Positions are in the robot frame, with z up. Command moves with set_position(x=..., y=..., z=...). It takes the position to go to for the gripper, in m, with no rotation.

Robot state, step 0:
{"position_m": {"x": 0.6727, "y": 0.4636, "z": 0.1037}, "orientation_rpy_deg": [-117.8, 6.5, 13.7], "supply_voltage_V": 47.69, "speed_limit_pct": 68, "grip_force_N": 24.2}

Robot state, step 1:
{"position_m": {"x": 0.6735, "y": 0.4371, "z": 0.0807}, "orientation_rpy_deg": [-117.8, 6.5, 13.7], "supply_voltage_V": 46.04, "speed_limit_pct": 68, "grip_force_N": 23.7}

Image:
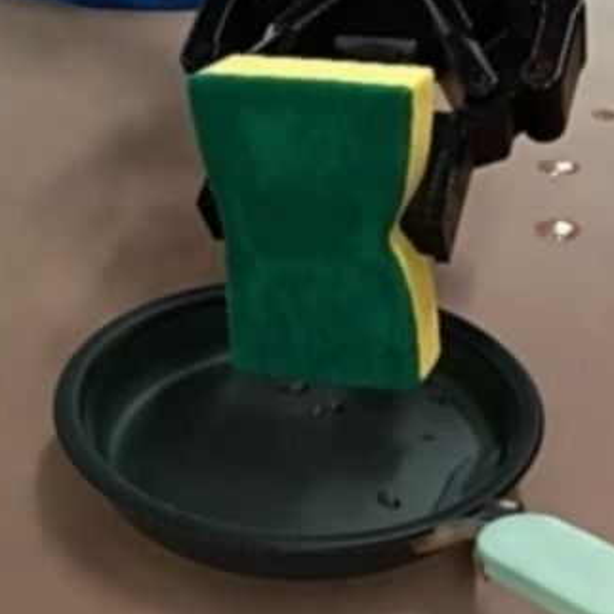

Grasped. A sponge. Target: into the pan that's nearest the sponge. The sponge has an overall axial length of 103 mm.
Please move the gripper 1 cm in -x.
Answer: set_position(x=0.6635, y=0.4371, z=0.0807)

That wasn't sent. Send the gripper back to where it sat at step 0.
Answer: set_position(x=0.6727, y=0.4636, z=0.1037)
